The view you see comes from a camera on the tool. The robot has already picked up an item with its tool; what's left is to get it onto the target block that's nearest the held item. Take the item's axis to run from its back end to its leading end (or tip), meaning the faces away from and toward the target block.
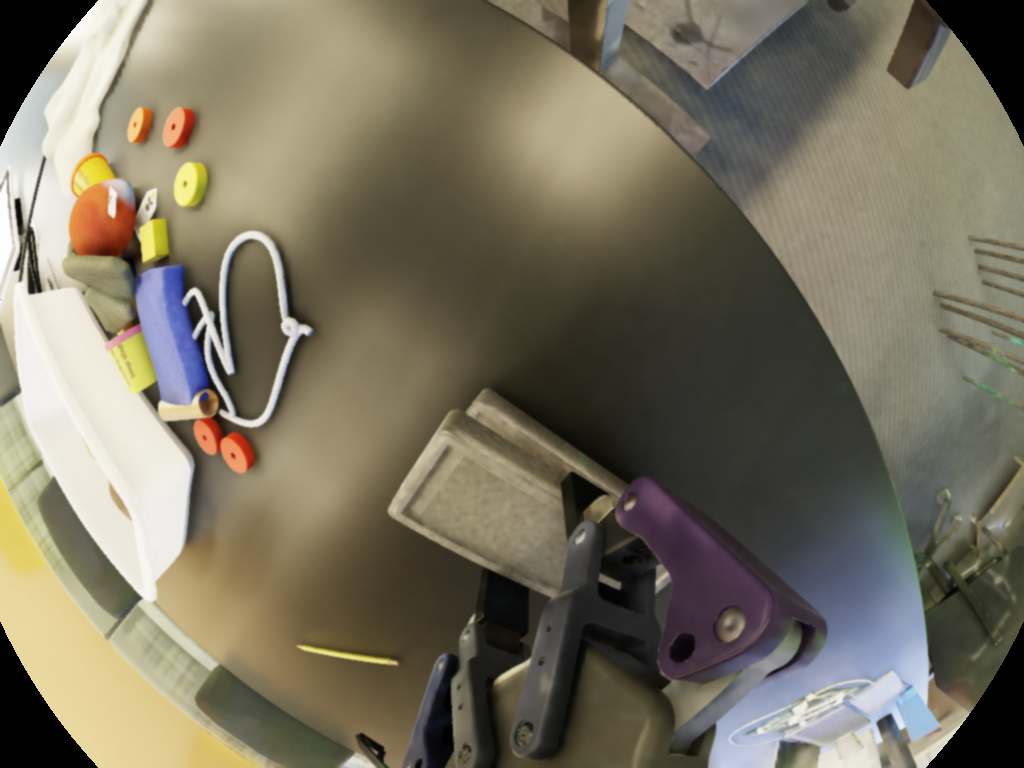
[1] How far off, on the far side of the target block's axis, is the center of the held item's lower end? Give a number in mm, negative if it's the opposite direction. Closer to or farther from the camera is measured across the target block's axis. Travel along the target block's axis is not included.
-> -9.8

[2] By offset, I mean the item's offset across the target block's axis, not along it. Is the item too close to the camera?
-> Yes.

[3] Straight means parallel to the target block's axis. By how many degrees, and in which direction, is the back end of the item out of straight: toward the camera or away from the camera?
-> 1.8°, toward the camera

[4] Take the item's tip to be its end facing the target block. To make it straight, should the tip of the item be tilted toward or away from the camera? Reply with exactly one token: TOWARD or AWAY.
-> TOWARD

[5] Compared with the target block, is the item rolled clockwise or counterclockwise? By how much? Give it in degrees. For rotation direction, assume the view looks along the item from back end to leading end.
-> 0.1° counterclockwise

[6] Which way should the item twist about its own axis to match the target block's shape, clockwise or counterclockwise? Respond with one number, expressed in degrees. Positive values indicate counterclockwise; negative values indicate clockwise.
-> -0.1

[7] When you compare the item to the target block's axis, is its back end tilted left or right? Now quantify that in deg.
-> 7.5° right

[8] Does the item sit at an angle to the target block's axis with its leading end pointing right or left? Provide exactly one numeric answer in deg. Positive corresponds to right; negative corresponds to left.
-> -7.5
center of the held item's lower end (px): (543, 513)
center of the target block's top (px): (549, 498)
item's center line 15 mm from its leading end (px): (545, 533)
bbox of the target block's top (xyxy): [429, 398, 663, 572]
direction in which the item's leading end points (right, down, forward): [0.02, -0.32, 0.95]
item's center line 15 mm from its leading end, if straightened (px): (540, 534)
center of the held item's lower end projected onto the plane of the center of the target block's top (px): (548, 483)
